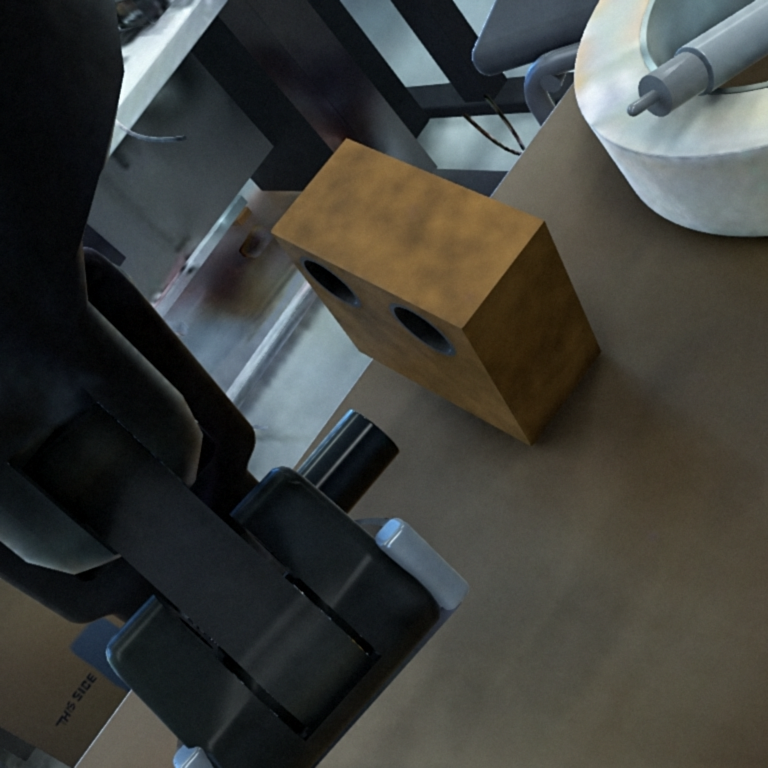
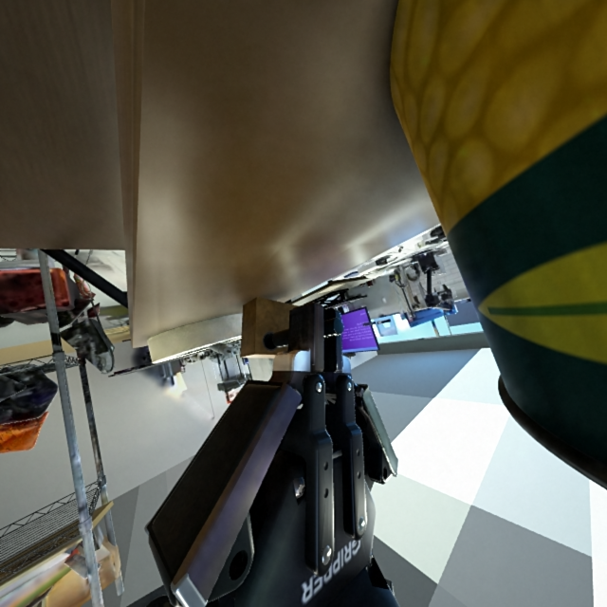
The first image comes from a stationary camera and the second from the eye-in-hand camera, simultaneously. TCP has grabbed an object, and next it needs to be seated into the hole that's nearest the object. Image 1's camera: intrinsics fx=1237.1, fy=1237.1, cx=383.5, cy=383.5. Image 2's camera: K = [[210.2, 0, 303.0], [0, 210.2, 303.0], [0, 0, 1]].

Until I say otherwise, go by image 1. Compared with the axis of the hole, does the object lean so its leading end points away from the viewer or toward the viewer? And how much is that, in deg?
1 degree toward

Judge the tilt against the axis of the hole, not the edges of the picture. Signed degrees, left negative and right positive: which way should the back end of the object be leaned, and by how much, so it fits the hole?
+3°

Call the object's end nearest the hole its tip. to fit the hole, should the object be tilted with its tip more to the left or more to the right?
left

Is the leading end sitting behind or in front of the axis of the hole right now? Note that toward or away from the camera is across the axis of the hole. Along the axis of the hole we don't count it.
In front

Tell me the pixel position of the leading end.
[375, 430]

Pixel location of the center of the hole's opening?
[422, 329]

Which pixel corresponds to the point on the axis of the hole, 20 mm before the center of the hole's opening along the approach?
[359, 411]

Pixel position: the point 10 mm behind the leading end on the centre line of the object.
[339, 472]

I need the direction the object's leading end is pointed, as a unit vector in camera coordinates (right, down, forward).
[0.64, -0.75, 0.18]

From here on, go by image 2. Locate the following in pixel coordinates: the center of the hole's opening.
[271, 341]

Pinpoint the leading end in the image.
[278, 339]

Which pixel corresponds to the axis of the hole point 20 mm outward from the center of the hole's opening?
[285, 337]

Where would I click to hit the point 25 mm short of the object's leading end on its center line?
[302, 334]

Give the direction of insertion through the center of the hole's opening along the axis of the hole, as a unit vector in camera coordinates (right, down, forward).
[-0.65, 0.27, 0.71]

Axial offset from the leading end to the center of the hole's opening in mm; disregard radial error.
22 mm

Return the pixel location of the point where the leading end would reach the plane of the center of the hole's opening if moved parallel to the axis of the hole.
[263, 343]

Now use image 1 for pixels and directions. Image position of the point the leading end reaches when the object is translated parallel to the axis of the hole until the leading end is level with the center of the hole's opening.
[446, 337]
